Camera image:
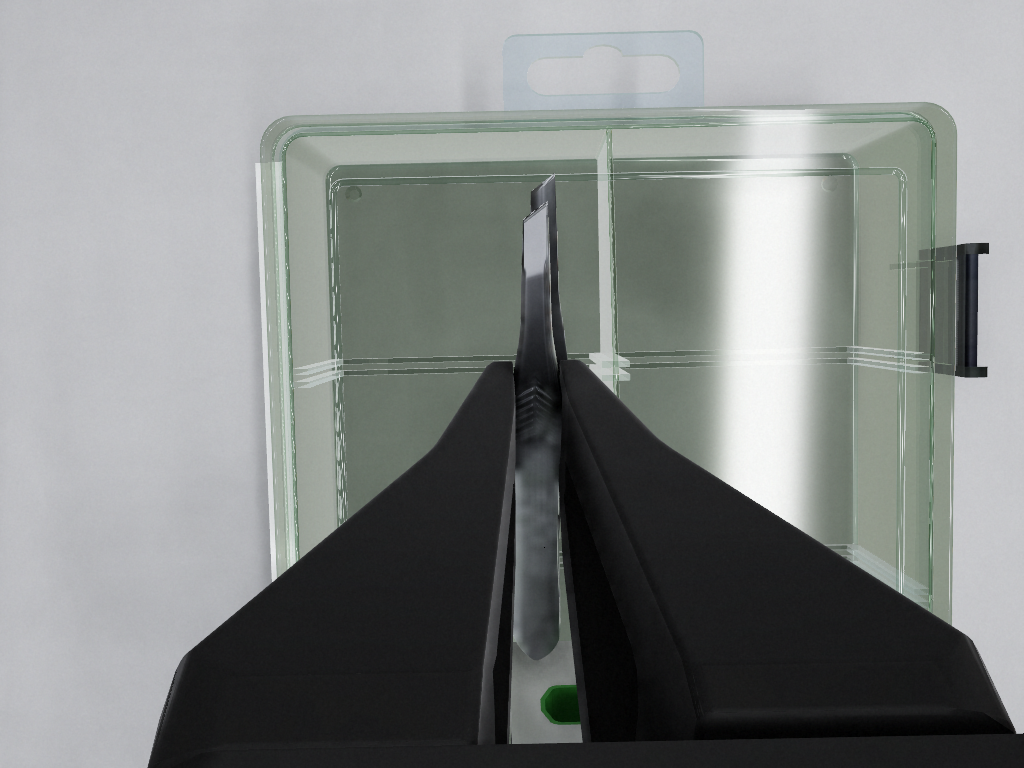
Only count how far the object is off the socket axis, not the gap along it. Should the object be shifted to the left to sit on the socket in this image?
No

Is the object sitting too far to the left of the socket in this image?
Yes

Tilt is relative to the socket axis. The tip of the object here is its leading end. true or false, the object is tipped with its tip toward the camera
false

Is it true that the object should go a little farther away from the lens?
No

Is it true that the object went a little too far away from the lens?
Yes
